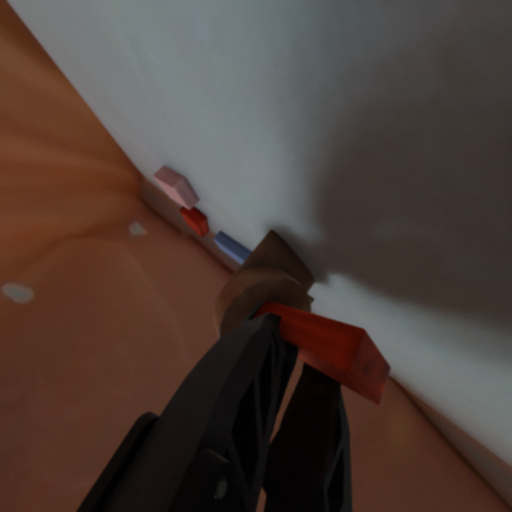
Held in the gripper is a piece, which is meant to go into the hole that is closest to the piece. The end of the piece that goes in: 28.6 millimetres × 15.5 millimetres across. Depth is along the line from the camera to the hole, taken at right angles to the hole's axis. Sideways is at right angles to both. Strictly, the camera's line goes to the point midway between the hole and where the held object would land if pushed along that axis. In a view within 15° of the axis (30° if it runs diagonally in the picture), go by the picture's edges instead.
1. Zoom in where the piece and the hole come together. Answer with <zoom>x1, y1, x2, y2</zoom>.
<zoom>190, 242, 460, 512</zoom>
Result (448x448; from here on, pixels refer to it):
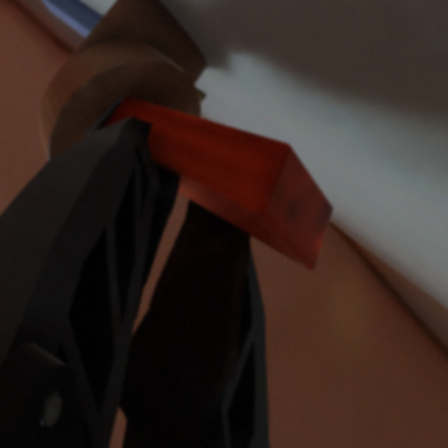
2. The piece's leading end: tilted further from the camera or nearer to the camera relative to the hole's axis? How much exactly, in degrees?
further, 10°
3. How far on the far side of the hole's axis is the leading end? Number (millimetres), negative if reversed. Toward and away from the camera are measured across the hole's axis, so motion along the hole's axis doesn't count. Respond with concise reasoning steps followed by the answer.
Leading end at (135, 135), hole at (131, 136)
Gap along the axis ≈ 3.6 mm
Pushed straight in, it lands at (130, 129)
Its miss has a component of 5.5 px nearer to the camera
Scale that way ≈ 1.97 px/mm
Offset = 5.5 / 1.97 = 2.8 mm
Answer: -2.8
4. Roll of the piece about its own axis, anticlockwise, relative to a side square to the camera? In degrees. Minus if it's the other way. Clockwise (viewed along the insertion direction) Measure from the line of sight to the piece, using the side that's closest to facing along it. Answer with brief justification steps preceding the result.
Across its leading end, its midline runs from (123, 153) to (146, 118)
Square to the camera, that would run from (127, 156) to (142, 115)
So it's rolled about 17° clockwise
Answer: -17
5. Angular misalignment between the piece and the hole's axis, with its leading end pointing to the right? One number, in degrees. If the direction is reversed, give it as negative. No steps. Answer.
-20
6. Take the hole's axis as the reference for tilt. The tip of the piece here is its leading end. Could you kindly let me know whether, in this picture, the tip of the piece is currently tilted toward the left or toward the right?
The tip is tilted toward the left.
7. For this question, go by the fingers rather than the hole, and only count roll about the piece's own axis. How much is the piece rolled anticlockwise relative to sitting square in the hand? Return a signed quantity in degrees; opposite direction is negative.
2
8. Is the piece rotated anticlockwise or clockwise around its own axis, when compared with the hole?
clockwise
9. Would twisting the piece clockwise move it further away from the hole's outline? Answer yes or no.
Yes
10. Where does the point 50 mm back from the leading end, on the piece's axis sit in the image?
(264, 192)
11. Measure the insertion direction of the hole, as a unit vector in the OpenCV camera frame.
[-0.36, -0.31, 0.88]
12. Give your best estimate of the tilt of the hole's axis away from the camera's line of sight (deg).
45°
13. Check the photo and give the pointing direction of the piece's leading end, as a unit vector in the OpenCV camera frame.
[-0.54, 0.02, 0.84]
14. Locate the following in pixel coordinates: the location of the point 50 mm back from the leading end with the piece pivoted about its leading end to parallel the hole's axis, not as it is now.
(229, 270)
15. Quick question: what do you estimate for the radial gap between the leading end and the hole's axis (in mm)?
3.1 mm
